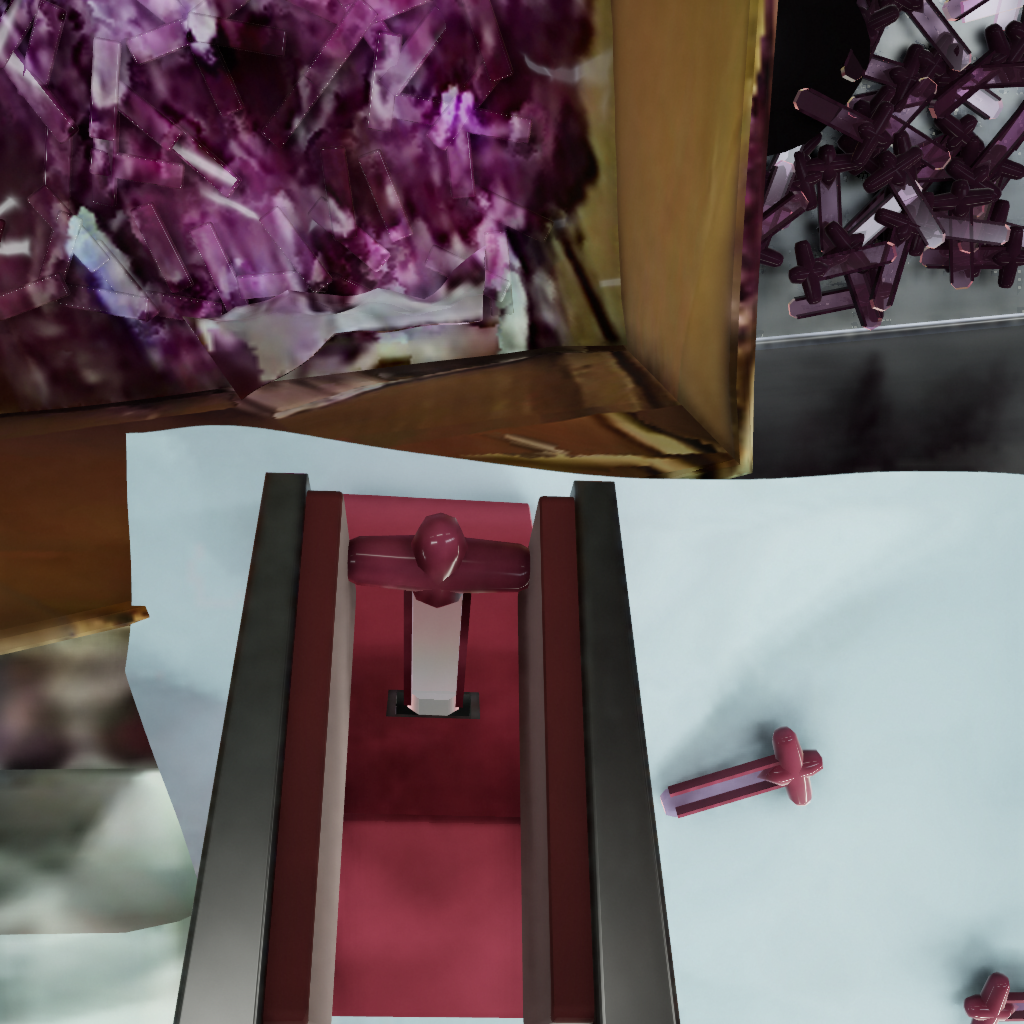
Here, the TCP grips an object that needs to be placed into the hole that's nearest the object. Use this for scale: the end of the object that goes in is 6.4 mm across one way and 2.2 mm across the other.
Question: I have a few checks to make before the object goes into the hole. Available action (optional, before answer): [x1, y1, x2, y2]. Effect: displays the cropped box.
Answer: [220, 400, 640, 820]
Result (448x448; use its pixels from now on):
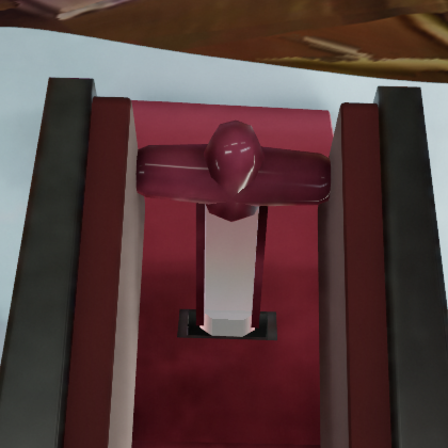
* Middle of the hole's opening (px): [227, 324]
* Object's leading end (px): [227, 327]
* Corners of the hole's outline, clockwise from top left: [188, 311], [267, 314], [268, 337], [186, 335]
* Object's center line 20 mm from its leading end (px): [232, 212]
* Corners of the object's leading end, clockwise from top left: [201, 318], [254, 320], [254, 337], [200, 335]
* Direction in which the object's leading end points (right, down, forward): [-0.07, 0.66, 0.75]
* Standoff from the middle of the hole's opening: 1.7 mm
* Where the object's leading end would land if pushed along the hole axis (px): [226, 341]
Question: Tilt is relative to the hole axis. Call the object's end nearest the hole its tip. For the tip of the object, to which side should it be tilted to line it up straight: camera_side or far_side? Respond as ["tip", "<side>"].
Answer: ["tip", "camera_side"]
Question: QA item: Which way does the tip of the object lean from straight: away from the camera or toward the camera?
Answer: The tip leans 25° away from the camera.
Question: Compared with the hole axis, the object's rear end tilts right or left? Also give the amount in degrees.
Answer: 0°
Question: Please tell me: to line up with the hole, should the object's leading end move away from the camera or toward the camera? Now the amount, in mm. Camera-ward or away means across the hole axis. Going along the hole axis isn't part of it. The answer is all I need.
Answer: Away, 3.2 mm
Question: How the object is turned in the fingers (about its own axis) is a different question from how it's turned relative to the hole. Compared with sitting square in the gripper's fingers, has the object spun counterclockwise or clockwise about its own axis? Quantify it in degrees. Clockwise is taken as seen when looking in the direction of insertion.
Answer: Clockwise, 2°
